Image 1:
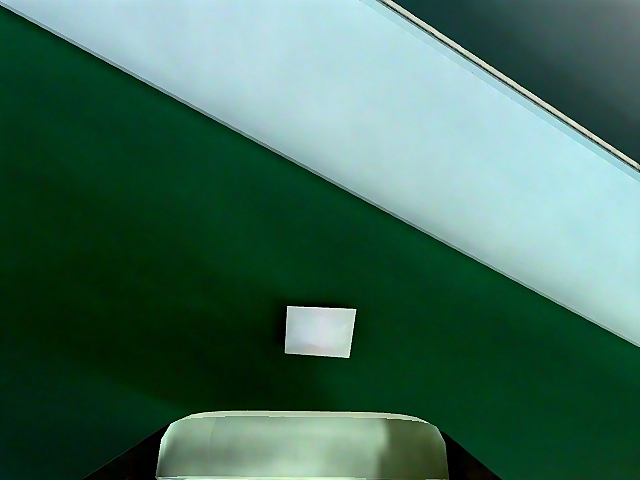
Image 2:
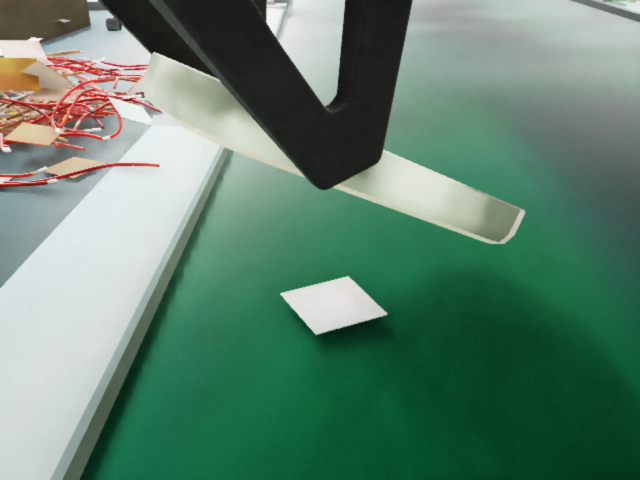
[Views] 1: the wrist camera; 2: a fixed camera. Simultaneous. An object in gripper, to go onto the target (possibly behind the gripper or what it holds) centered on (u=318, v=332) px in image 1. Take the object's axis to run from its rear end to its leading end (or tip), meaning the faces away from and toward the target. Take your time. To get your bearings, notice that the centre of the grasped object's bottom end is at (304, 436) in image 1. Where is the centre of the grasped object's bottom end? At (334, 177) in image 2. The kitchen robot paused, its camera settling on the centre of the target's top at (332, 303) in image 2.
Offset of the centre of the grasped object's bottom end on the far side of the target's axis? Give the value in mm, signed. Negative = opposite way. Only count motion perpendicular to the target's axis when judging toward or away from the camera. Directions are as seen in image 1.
0
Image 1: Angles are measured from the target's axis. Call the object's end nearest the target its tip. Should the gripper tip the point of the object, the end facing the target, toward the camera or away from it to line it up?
Away from it
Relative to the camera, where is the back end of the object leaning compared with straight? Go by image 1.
Away from the camera
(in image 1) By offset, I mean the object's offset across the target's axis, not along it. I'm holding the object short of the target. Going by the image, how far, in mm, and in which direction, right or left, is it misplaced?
2 mm, left
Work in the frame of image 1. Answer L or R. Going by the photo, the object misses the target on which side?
L
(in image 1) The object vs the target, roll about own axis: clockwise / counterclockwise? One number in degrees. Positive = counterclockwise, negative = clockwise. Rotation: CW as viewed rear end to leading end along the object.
0
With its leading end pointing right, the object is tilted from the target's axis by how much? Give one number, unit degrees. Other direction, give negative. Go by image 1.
-4
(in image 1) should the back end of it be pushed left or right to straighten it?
left
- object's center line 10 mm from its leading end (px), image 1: (303, 478)
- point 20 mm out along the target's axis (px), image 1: (314, 380)
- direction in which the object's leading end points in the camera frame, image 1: [0.01, -0.88, 0.47]
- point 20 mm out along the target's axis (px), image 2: (332, 240)
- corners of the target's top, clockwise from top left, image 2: (280, 293), (348, 275), (388, 313), (314, 335)
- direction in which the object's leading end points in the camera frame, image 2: [-0.39, 0.91, 0.18]
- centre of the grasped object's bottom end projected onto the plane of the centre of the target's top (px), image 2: (334, 305)
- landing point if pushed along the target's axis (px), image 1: (314, 331)
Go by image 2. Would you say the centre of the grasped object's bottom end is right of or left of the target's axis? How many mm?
0 mm
